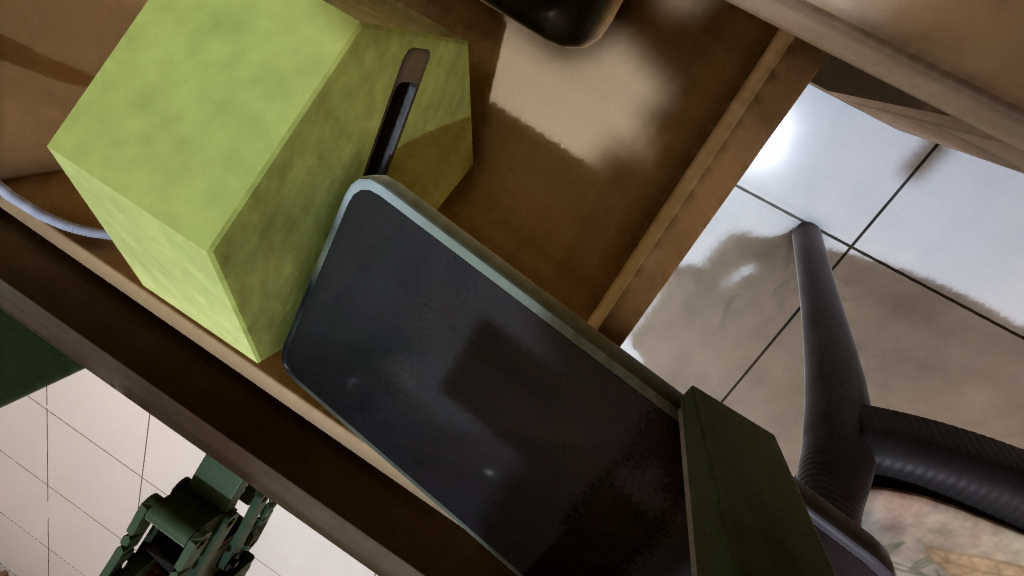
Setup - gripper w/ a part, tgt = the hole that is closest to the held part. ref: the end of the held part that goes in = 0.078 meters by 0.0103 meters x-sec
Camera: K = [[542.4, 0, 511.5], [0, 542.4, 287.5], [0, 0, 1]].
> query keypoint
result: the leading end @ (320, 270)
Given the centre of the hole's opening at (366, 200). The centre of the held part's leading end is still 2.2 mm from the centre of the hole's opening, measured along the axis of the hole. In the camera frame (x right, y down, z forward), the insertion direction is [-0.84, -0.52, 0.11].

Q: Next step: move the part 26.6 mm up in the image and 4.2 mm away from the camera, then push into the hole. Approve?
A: Not yet. Swing the part's rear end 5 degrees up in the image and 3 degrees away from the camera, pivoting on its leading end. Then make that move, and guide it straight in.
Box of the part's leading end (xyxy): [276, 174, 370, 354]
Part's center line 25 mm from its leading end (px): (380, 318)
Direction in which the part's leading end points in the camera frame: [-0.79, -0.59, 0.17]
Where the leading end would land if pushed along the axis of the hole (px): (314, 266)
